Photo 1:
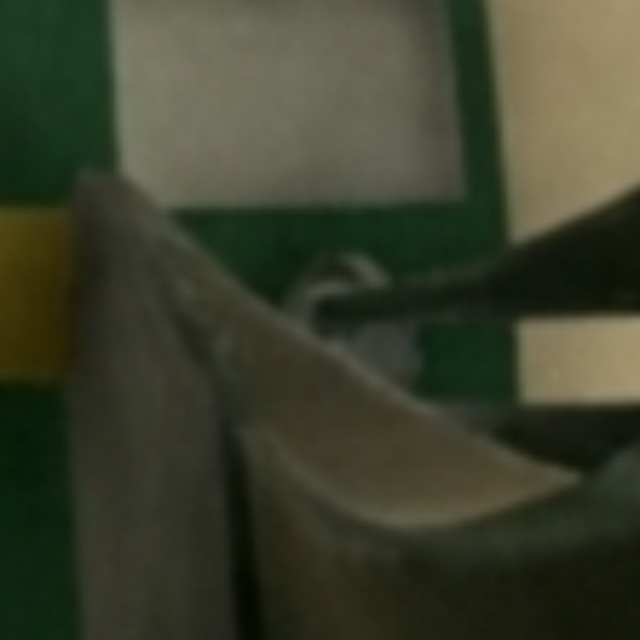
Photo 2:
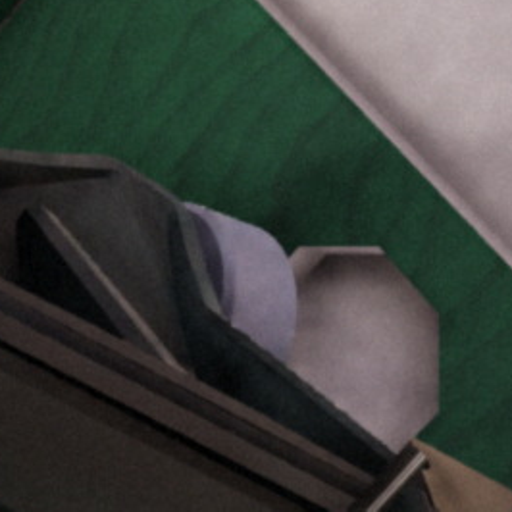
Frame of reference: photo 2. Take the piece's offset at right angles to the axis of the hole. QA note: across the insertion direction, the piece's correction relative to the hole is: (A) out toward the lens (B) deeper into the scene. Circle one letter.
A
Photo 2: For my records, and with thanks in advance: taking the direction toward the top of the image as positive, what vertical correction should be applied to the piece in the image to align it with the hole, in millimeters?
-2 mm
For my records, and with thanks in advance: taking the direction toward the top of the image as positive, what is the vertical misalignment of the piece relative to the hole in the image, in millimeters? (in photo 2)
+2 mm
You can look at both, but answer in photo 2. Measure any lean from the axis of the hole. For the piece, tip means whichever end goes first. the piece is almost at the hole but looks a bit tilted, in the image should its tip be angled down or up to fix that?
its tip should be angled up.
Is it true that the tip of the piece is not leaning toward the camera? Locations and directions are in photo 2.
No
